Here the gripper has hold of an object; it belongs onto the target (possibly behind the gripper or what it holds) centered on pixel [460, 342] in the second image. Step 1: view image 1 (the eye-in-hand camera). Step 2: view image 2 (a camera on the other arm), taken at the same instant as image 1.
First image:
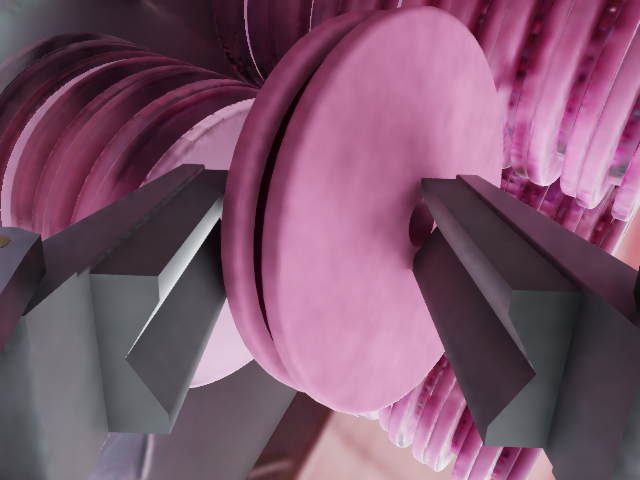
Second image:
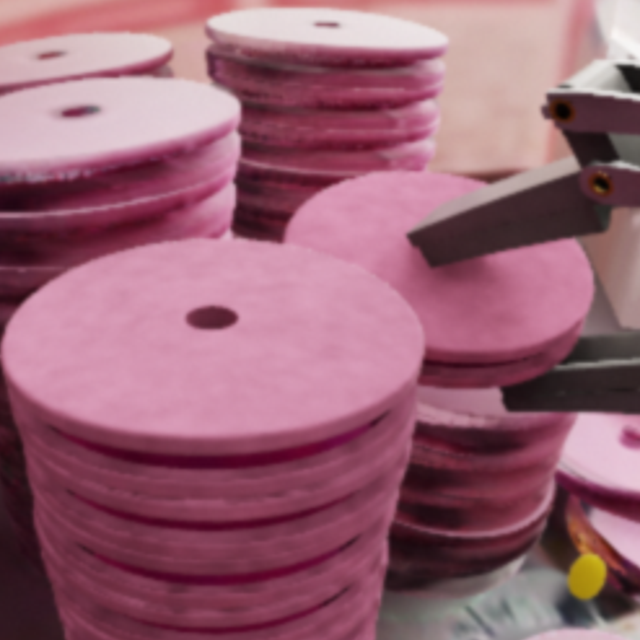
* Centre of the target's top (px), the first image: (254, 254)
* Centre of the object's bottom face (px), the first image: (364, 211)
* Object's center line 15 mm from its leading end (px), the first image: (419, 222)
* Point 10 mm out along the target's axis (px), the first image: (280, 269)
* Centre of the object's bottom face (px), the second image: (435, 288)
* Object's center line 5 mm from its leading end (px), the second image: (436, 276)
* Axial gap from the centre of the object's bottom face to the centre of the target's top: 30.4 mm
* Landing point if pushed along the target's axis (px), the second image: (420, 368)
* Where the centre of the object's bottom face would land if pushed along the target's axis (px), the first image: (271, 169)

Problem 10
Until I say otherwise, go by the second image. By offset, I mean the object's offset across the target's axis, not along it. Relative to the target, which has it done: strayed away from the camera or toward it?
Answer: toward

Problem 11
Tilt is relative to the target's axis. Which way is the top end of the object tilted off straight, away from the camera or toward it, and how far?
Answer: Toward the camera, 14 degrees

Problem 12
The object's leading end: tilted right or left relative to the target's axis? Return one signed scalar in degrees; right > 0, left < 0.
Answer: +1
